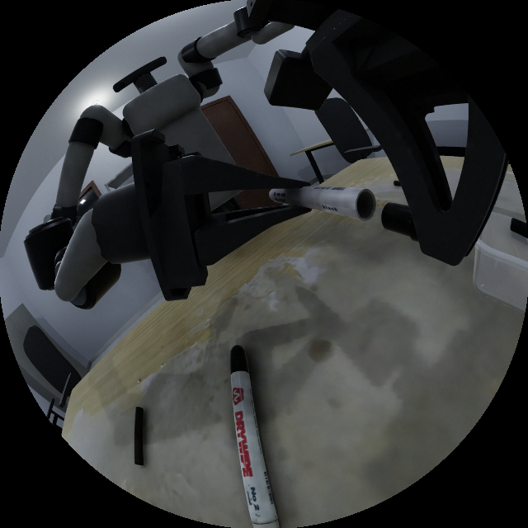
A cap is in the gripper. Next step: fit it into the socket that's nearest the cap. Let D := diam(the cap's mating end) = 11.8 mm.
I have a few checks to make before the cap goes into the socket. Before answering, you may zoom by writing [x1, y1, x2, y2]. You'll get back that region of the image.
[340, 170, 440, 270]
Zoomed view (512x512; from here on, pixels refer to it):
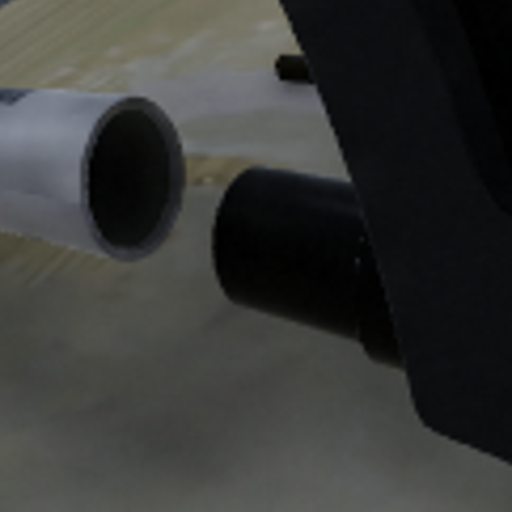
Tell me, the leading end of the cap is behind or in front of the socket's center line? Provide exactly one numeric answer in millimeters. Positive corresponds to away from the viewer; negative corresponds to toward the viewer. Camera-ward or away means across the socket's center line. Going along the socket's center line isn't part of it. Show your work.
Leading end at [249, 236], socket at [136, 180]
Gap along the axis ≈ 8.5 mm
Pushed straight in, it lands at [172, 218]
Its miss has a component of 41.3 px away from the viewer
Scale that way ≈ 7.15 px/mm
Offset = 41.3 / 7.15 = 5.8 mm
So: 5.8
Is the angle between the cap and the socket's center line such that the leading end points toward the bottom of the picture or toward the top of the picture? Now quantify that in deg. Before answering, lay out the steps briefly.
Leading end at [249, 236]
10 mm back along its center line: [350, 260]
If it were straight, that would be at [350, 264]
The difference has a component of 3.8 px toward the top of the picture
At about 13.25 px/mm, that's 3.8 / 13.25 = 0.3 mm
Its tail end leans asin(0.3 / 10) = 2° that way, so its leading end points toward the bottom of the picture
So: 2 degrees down
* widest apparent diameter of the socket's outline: 143 px
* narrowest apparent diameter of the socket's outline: 91 px
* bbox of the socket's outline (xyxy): [88, 108, 179, 251]
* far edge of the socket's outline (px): [178, 189]
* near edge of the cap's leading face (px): [209, 228]
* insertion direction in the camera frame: [-0.31, -0.37, 0.88]
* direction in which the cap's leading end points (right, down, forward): [-0.30, -0.34, 0.89]
